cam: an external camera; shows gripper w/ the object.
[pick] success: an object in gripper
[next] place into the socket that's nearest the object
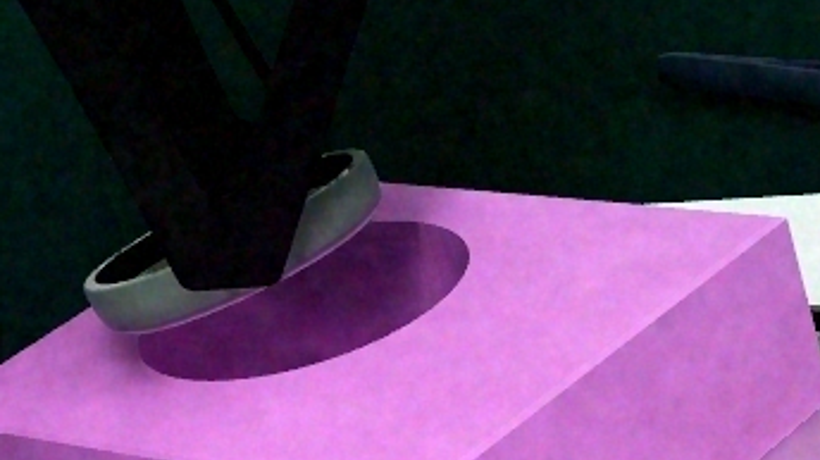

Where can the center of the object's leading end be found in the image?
[249, 269]

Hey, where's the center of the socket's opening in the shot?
[303, 297]

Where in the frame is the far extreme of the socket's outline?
[283, 240]

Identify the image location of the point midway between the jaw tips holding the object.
[243, 249]

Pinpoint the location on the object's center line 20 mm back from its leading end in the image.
[191, 154]

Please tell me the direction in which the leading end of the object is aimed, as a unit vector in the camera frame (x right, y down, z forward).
[0.40, 0.87, 0.27]

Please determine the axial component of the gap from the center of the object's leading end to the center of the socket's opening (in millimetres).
7.7

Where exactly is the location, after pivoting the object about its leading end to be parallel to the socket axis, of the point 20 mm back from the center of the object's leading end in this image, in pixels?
[210, 152]

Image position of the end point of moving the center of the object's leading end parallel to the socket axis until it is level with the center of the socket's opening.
[264, 313]

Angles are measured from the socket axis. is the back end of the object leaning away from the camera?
yes

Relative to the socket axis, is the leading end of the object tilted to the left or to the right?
right

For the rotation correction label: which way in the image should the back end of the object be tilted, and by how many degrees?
Right, 8°
